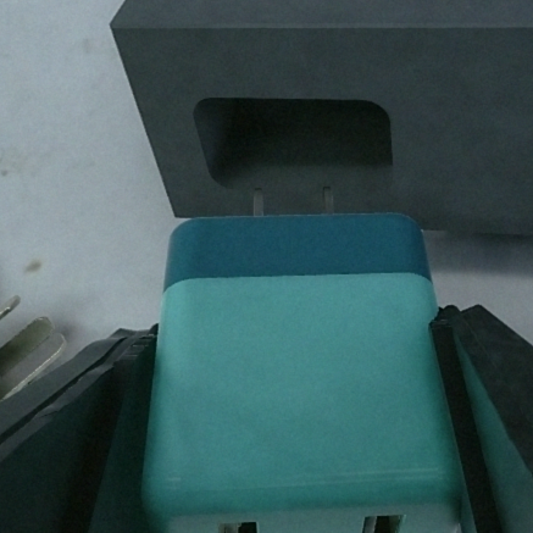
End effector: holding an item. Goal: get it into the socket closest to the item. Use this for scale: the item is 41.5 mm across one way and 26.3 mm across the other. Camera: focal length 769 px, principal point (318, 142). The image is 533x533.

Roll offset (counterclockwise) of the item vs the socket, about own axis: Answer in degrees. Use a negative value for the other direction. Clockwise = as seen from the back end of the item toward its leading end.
-8
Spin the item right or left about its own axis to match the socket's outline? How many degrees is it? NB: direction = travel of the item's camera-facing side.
8° left
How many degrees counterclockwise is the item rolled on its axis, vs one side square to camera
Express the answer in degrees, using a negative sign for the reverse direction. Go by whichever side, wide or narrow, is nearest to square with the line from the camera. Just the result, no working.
-2
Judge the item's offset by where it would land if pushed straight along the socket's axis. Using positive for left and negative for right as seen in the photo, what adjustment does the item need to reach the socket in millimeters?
+2.0 mm
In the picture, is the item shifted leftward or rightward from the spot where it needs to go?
It's shifted rightward.
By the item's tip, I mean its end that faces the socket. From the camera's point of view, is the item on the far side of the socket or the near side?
The near side
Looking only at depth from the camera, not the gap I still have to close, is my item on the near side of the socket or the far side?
It's on the near side.
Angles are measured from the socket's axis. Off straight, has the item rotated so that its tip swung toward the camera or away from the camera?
Away from the camera
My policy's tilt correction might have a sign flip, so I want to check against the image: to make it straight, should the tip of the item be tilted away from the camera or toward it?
The tip should be tilted toward the camera.
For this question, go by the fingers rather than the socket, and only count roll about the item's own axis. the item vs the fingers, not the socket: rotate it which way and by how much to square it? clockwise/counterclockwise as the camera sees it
counterclockwise, 9°
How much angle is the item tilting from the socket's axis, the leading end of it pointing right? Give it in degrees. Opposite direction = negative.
-13
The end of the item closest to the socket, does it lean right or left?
It leans left.
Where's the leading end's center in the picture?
(292, 193)
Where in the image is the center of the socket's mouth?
(294, 148)
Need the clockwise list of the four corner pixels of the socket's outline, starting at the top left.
(187, 97), (388, 100), (394, 196), (213, 188)
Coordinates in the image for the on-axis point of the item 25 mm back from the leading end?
(297, 303)
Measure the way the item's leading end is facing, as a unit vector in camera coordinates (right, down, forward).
[-0.06, -0.67, 0.74]
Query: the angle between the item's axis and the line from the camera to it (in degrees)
46
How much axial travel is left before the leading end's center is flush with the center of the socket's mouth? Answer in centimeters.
2.20 cm
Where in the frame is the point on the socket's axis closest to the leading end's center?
(273, 223)
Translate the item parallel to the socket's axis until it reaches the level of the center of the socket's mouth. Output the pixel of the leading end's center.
(312, 118)
